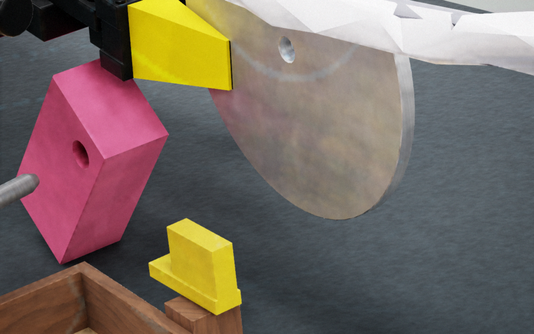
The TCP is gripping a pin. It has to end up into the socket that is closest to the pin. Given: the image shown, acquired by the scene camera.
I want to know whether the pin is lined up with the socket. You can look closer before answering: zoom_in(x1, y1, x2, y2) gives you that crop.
zoom_in(0, 70, 160, 230)
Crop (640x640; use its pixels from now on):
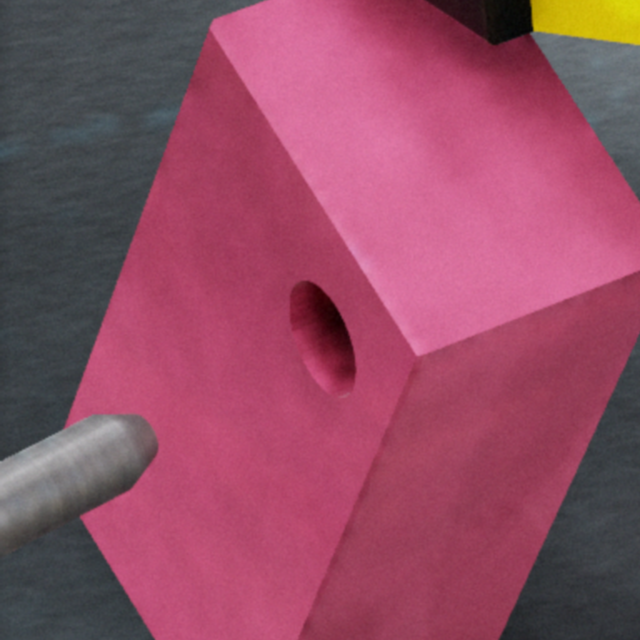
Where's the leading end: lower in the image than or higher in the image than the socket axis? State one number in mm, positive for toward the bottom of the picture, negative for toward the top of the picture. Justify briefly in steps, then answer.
Leading end at (143, 435), socket at (322, 339)
Gap along the axis ≈ 17.8 mm
Pushed straight in, it lands at (324, 365)
Its miss has a component of 25.0 px toward the bottom of the picture
Scale that way ≈ 11.88 px/mm
Offset = 25.0 / 11.88 = 2.1 mm
Final answer: +2.1
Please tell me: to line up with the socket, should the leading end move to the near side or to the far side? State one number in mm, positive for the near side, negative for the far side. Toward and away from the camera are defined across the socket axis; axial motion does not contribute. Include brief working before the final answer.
Leading end at (143, 435), socket at (322, 339)
Gap along the axis ≈ 17.8 mm
Pushed straight in, it lands at (324, 365)
Its miss has a component of 7.9 px to the far side
Scale that way ≈ 5.06 px/mm
Offset = 7.9 / 5.06 = 1.6 mm
Final answer: +1.6
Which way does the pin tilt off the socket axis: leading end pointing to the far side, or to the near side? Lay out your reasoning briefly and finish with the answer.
If it were straight, the pin would be seen about 66° from end-on
It's seen about 54° from end-on
Its rear end leans 66 - 54 = 12° to the near side, so its leading end points to the far side
Final answer: Far side
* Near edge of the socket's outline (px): (347, 329)
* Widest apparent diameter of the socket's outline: 125 px
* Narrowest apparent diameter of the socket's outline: 53 px
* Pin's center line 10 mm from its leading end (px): (55, 481)
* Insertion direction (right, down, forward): [0.80, -0.33, 0.50]
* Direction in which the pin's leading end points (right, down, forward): [0.66, -0.37, 0.66]
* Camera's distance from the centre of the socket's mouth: 72.0 cm
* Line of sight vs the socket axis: 65°
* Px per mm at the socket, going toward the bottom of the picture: 11.9
